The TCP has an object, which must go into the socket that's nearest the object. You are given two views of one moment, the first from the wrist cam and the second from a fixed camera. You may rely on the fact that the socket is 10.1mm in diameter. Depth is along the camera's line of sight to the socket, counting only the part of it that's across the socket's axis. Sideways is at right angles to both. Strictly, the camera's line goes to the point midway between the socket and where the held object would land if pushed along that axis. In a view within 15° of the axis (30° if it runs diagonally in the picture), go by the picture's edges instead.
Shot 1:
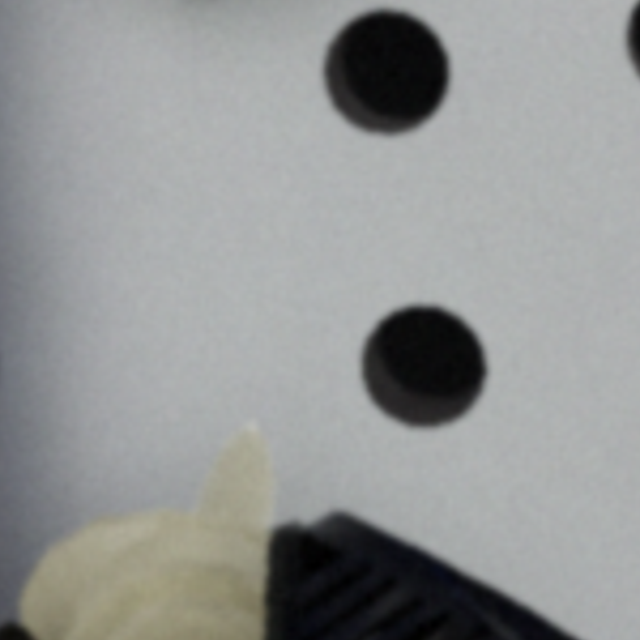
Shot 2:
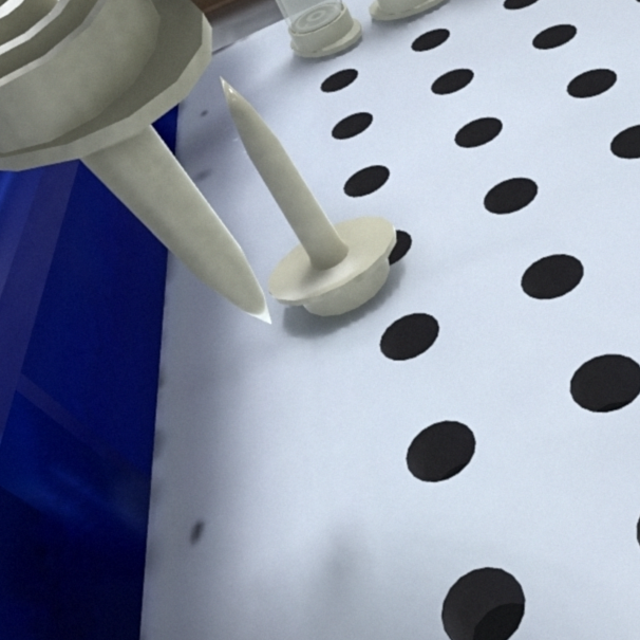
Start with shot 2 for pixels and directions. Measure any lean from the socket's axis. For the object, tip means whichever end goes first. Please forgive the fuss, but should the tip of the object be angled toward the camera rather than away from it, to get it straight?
Yes
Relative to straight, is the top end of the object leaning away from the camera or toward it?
It leans 13 degrees toward the camera.
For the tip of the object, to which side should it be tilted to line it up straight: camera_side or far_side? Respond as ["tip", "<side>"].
["tip", "camera_side"]
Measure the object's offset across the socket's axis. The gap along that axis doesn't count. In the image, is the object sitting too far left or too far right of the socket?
Left
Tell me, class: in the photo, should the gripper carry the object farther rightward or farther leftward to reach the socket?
It should carry it farther rightward.
